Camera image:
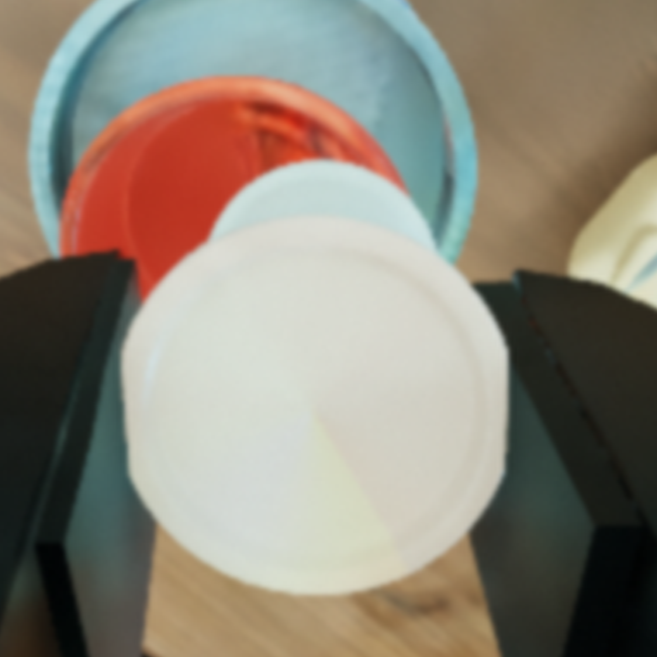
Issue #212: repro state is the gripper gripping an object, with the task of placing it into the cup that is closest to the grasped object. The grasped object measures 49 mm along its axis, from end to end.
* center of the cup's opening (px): (236, 263)
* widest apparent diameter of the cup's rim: 330 px
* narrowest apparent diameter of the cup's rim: 304 px
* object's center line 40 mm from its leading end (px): (314, 377)
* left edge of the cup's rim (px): (74, 229)
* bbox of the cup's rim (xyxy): [76, 98, 402, 405]
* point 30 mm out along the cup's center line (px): (200, 371)
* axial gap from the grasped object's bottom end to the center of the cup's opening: 4.3 mm
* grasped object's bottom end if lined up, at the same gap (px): (232, 275)
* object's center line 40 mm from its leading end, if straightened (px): (304, 453)
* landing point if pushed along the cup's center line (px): (321, 265)

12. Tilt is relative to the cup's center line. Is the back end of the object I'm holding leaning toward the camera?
Yes.

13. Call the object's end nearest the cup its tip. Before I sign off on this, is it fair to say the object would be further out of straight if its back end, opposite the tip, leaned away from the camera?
No

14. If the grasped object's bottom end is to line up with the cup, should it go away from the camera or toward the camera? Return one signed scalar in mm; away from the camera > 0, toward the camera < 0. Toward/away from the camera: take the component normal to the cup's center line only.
+2.2
